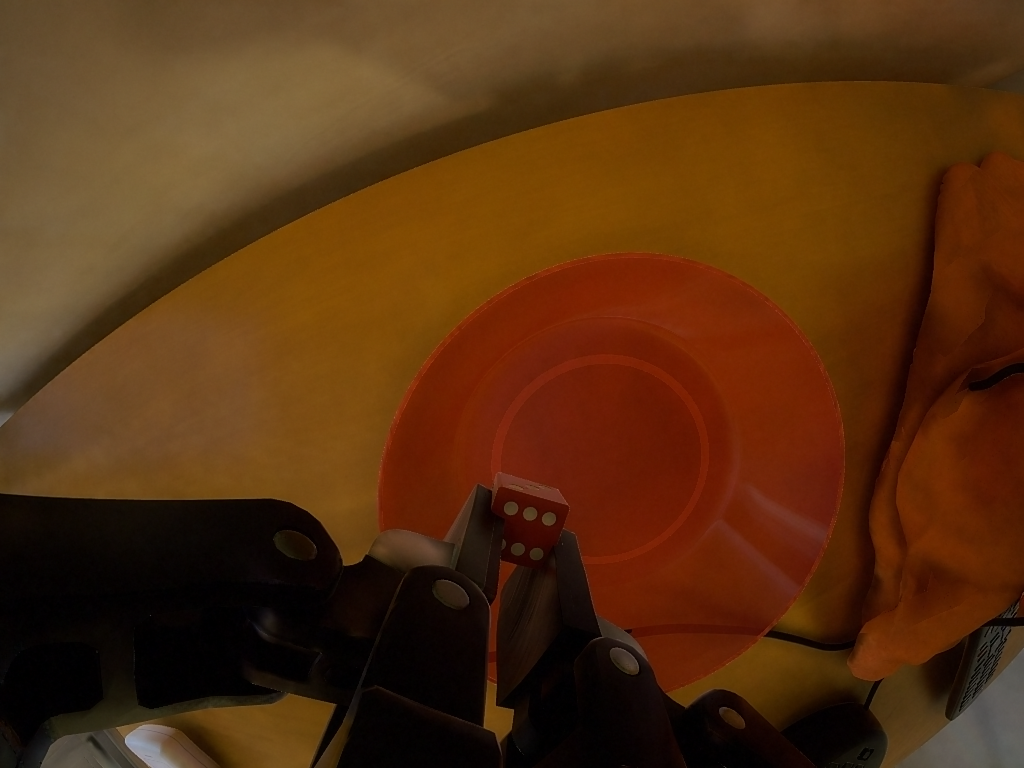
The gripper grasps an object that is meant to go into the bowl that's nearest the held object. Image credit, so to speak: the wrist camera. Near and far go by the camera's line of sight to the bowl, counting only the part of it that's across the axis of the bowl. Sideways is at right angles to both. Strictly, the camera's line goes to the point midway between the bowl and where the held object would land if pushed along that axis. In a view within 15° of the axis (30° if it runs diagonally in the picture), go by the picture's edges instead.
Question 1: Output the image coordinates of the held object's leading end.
[518, 510]
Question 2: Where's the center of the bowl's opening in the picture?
[639, 516]
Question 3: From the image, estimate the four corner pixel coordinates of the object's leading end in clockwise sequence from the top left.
[496, 470], [559, 488], [538, 547], [477, 530]
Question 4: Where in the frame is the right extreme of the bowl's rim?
[835, 416]
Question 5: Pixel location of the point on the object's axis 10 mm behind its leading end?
[522, 524]
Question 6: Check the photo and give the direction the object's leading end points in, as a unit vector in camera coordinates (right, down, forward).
[-0.06, -0.02, 1.00]
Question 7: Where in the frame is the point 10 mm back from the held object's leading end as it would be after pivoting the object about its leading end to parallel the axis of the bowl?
[519, 527]
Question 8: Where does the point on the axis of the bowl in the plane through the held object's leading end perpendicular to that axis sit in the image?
[640, 518]
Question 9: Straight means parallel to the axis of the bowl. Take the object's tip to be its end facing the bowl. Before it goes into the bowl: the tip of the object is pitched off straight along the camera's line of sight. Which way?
Away from the lens
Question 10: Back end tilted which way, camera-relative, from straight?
Toward the camera.
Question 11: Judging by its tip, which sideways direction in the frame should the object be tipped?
Right
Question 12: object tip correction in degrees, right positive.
5
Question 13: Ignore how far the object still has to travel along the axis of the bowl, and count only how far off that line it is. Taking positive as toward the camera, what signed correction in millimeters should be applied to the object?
-13.2 mm
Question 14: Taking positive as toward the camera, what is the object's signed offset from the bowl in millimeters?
+13.2 mm
